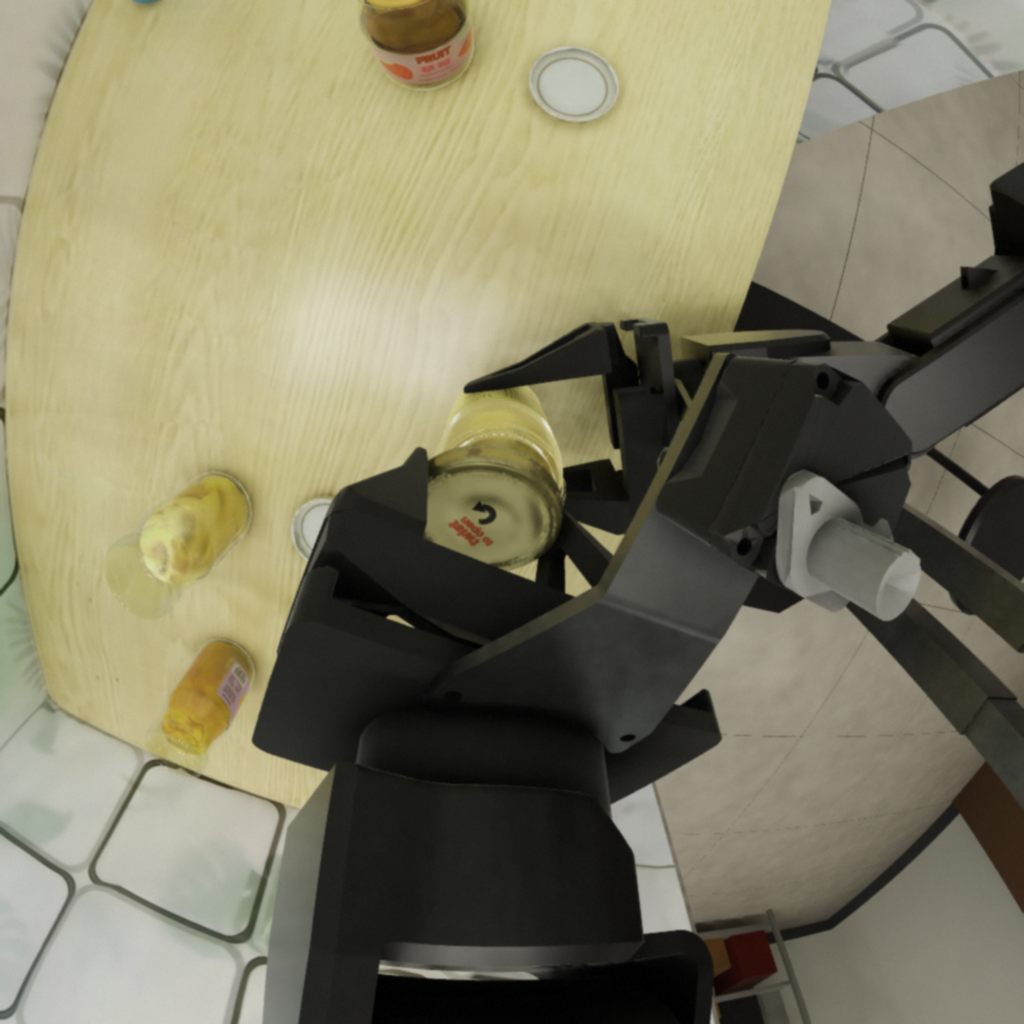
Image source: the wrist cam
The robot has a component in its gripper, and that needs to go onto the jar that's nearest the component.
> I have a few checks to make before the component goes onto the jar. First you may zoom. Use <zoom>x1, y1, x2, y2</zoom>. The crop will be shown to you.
<zoom>380, 370, 640, 630</zoom>
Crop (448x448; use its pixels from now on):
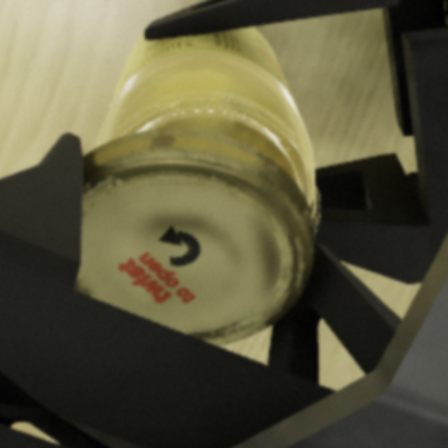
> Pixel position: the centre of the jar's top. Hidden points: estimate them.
[203, 216]
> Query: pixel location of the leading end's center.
[179, 236]
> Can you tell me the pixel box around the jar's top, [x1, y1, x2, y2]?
[90, 106, 317, 318]
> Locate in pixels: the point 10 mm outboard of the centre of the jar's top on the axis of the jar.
[204, 233]
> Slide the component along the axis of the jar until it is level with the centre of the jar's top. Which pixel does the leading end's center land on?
[180, 216]
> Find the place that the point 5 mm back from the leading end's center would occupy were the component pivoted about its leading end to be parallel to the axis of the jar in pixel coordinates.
[179, 246]
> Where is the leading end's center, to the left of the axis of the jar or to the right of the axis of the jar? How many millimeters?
Left, 5.1 mm
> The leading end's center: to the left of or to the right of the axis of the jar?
Left
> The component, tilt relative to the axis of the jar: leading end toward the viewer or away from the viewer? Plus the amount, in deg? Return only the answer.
Toward, 20°
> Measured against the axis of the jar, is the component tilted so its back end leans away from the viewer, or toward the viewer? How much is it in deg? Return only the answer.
Away, 20°
